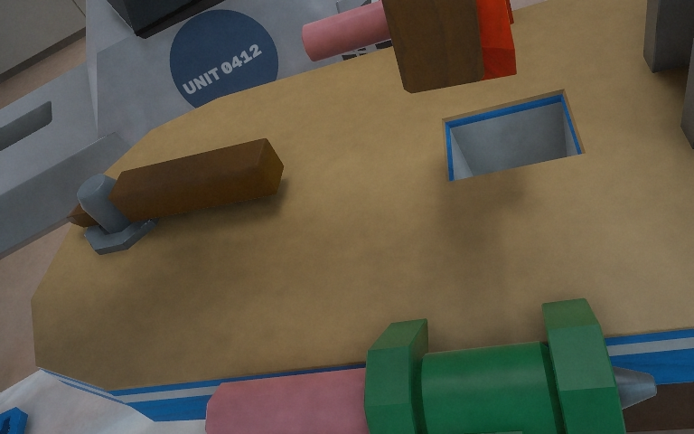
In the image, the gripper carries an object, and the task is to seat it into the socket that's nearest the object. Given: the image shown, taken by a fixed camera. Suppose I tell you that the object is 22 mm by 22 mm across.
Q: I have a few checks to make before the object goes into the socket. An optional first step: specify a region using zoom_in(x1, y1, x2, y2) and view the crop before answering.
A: zoom_in(314, 0, 694, 380)
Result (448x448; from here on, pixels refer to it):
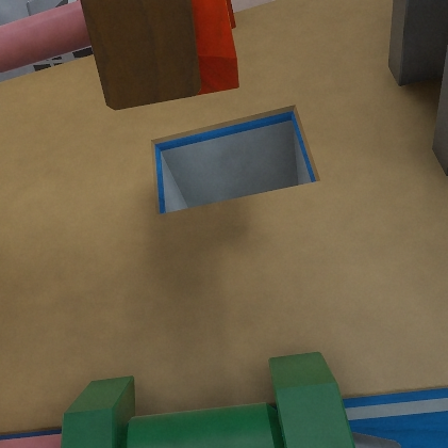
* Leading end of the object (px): (170,67)
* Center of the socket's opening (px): (227,158)
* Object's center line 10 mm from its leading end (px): (162,17)
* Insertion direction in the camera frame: [0.35, 0.64, 0.68]
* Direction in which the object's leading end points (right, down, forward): [0.28, 0.64, 0.71]
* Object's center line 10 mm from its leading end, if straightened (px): (158,17)
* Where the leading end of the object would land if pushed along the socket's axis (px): (199,181)
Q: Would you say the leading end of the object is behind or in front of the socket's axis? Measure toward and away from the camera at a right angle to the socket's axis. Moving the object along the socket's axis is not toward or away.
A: In front
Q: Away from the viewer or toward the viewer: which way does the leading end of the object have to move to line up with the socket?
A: Away
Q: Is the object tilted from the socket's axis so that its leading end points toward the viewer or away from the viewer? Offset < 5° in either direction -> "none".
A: none
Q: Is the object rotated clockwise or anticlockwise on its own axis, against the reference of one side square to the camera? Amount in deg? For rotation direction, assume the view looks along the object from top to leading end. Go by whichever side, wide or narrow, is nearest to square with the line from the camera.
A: 2° clockwise
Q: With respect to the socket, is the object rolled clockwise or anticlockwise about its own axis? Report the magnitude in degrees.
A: 1° clockwise
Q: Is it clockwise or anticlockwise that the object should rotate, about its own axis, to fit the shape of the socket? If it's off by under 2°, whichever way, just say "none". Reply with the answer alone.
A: none
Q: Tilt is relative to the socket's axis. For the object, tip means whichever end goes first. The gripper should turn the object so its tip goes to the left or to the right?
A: So the tip goes to the right.
